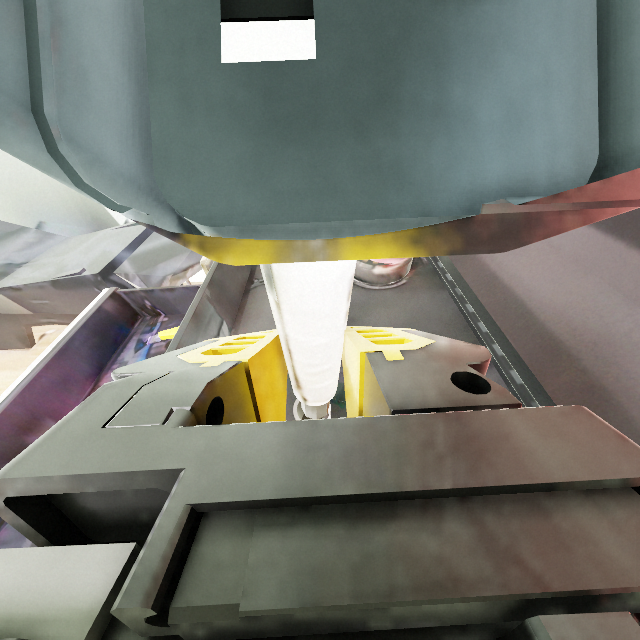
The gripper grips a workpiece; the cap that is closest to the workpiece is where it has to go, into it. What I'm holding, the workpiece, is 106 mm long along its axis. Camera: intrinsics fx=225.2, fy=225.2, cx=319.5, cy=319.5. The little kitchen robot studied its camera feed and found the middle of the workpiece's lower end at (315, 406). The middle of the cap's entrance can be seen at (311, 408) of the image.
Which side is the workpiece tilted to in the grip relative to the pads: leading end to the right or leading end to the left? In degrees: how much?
Left, 1°
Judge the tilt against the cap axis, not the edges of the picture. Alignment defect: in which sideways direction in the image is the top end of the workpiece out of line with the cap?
Right
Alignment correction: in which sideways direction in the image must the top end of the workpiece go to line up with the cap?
Left
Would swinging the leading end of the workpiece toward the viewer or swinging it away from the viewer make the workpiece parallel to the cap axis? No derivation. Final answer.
Away
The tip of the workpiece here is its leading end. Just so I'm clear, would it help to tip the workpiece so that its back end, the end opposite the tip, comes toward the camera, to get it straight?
Yes
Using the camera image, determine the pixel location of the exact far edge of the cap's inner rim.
(308, 394)
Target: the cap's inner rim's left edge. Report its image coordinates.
(297, 412)
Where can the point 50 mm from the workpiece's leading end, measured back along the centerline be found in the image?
(313, 353)
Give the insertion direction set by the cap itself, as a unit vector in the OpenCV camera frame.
[0.06, 0.67, 0.74]
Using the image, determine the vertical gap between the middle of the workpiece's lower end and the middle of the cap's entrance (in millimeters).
2.1 mm
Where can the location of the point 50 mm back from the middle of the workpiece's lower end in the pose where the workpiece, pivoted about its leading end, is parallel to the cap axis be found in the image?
(307, 363)
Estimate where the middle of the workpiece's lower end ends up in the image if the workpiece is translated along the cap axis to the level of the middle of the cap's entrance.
(316, 407)
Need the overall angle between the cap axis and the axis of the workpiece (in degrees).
7°
